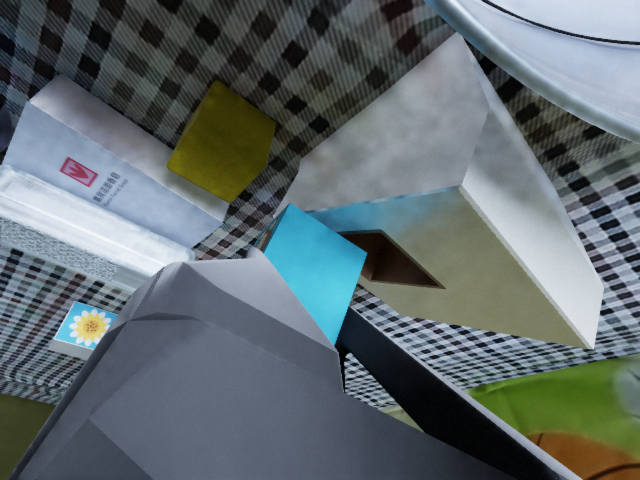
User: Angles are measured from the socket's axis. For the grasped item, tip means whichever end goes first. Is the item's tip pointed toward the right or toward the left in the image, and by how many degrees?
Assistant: Toward the left, 2°

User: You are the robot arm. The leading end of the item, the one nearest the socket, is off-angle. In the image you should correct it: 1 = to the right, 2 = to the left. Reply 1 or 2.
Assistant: 1

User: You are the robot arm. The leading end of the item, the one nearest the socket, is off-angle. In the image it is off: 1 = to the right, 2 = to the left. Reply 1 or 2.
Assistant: 2

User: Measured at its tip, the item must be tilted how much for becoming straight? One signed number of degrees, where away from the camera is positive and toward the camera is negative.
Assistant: -9°

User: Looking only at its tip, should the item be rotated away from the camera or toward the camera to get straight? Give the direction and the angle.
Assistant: Toward the camera, 9°

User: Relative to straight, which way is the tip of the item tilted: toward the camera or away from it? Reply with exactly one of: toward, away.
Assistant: away

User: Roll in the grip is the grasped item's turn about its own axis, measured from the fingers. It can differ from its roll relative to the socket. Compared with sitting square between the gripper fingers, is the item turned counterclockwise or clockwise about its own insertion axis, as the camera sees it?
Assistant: Counterclockwise

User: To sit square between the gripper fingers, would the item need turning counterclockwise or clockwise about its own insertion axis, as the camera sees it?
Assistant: Clockwise

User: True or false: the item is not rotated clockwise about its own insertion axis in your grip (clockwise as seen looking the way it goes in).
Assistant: True

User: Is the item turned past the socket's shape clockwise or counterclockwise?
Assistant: counterclockwise

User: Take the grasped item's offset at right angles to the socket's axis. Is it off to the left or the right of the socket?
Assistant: left

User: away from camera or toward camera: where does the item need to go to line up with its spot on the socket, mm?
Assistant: away from camera, 2.6 mm

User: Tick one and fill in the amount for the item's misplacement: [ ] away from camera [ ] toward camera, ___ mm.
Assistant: Toward camera, 2.6 mm
